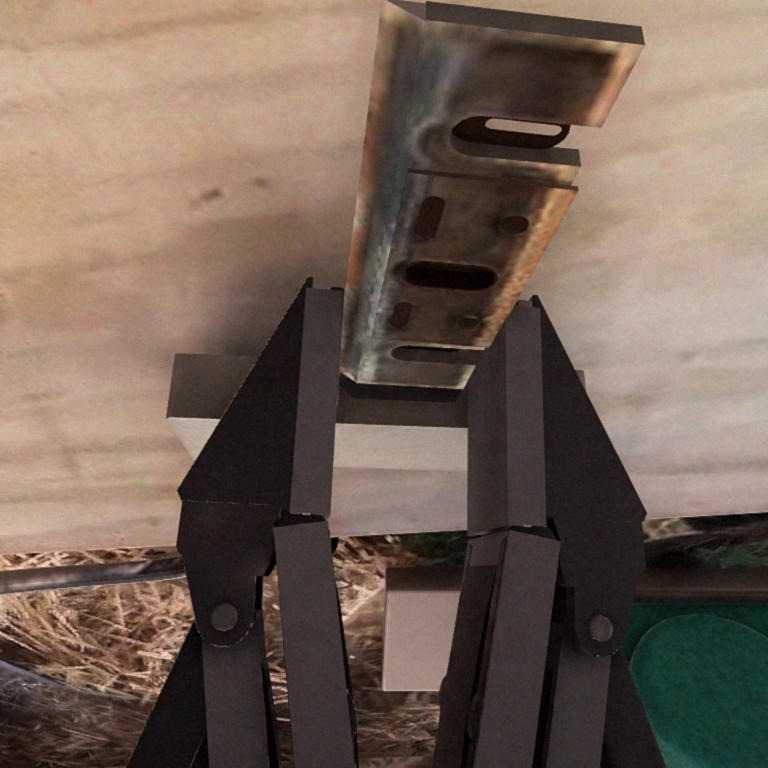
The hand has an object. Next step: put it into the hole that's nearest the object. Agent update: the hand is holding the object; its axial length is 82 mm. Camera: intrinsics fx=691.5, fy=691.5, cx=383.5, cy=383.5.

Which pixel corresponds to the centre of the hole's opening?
[399, 388]
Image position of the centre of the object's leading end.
[399, 379]
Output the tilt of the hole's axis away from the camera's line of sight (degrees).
22 degrees
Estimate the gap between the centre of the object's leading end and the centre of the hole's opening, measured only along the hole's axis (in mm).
6.0 mm
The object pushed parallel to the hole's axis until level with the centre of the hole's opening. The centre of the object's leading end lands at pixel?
[397, 389]
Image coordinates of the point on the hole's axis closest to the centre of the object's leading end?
[401, 377]
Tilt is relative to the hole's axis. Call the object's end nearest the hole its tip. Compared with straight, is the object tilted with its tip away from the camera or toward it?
It's tilted with its tip toward the camera.
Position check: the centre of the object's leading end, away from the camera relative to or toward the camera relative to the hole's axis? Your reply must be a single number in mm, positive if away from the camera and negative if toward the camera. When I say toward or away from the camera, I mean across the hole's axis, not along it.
-0.4
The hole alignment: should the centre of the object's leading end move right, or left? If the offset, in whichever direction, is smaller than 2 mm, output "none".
none
